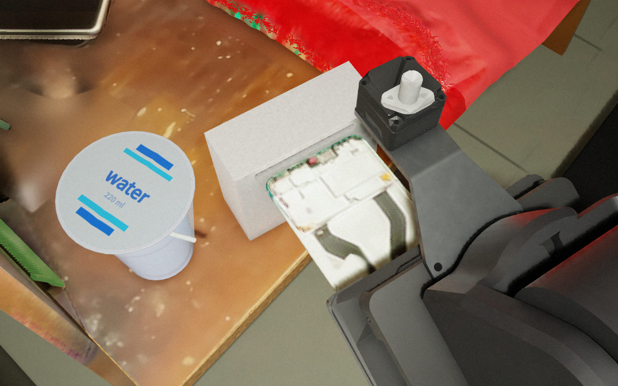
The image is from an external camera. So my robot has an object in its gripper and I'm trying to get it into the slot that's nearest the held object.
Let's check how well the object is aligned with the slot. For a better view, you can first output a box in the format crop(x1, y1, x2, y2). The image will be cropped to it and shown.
crop(180, 60, 430, 310)
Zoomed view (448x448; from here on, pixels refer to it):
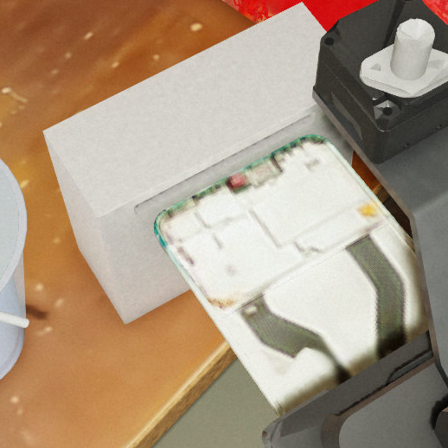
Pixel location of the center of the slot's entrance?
(226, 163)
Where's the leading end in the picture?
(233, 175)
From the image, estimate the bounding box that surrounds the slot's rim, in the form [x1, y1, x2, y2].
[133, 111, 315, 216]
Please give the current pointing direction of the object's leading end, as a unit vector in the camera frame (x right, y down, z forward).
[-0.52, -0.71, 0.47]
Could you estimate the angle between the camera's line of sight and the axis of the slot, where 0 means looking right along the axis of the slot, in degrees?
62.6
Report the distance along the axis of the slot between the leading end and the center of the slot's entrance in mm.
1.0 mm
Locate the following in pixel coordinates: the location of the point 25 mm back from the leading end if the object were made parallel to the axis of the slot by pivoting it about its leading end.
(271, 229)
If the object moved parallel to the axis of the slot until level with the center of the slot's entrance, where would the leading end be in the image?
(232, 173)
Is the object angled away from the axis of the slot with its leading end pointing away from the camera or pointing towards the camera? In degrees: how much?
3.6° away
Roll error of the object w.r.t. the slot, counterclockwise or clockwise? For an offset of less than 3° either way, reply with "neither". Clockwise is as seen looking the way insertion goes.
neither
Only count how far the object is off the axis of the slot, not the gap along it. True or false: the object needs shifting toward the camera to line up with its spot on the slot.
True
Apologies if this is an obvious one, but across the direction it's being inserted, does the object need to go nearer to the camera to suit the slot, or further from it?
nearer
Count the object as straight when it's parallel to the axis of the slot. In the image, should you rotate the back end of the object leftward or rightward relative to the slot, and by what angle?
Leftward, 1.6°
